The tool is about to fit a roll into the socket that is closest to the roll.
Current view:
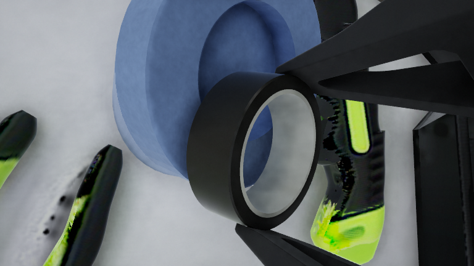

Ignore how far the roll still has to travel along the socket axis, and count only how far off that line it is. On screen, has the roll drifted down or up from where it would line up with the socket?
Down

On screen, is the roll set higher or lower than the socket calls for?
lower

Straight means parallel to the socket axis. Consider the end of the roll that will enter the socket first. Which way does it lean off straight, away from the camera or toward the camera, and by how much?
Toward the camera, 3.8°

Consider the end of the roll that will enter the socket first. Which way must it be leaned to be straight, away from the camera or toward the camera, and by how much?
Away from the camera, 3.8°

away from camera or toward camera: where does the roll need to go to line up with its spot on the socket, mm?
away from camera, 5.6 mm

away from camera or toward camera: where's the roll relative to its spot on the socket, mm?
toward camera, 5.6 mm

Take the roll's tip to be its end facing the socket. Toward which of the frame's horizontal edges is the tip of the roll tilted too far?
Toward the bottom edge
